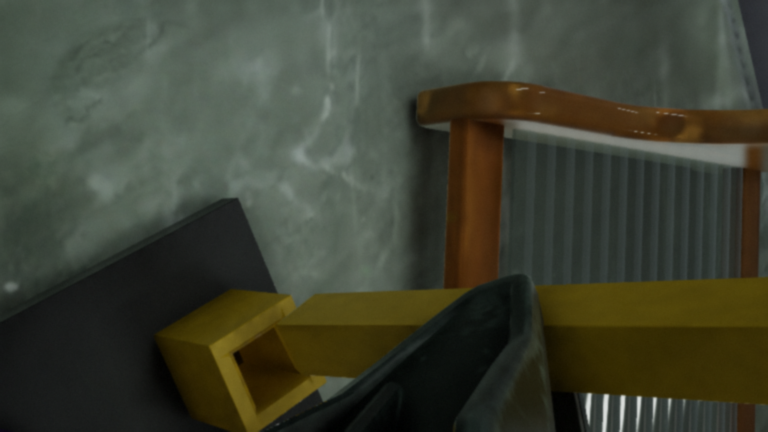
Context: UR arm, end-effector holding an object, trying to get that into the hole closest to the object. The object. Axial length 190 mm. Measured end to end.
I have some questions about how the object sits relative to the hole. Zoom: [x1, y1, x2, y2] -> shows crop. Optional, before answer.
[150, 180, 400, 430]
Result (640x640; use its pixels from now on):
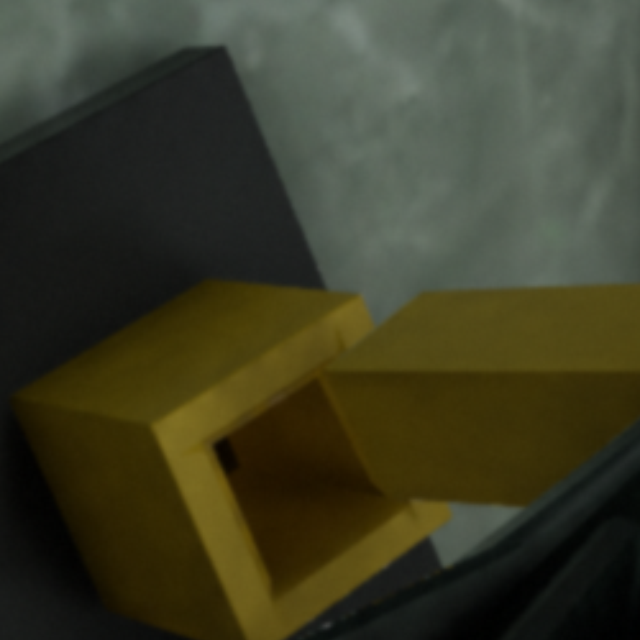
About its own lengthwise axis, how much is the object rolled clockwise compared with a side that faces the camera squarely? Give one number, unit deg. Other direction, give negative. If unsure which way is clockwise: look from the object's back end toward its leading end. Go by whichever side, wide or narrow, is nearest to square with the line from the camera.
-34
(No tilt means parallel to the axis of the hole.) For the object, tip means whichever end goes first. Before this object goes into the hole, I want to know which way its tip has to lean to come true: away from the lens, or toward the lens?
Away from the lens
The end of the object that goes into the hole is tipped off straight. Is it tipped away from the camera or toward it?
toward
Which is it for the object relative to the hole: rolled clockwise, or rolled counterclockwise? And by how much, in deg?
4 degrees counterclockwise
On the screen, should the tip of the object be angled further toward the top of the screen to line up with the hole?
Yes
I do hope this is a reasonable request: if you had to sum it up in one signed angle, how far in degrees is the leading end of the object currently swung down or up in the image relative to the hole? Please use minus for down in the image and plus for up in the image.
-5°
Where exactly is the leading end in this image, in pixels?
[387, 393]
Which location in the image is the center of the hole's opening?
[309, 474]
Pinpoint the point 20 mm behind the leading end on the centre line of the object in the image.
[529, 395]
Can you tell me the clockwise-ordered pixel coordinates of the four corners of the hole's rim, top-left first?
[207, 443], [344, 355], [405, 503], [274, 595]
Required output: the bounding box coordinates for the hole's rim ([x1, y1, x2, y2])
[207, 355, 405, 595]
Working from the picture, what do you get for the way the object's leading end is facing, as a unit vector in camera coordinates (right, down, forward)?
[-0.69, 0.08, 0.72]
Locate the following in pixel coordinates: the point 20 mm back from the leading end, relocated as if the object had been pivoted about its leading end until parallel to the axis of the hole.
[517, 413]
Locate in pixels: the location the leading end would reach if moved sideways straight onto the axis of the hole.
[380, 488]
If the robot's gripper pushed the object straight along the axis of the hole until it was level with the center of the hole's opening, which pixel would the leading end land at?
[316, 382]
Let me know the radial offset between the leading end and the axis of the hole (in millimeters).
8.8
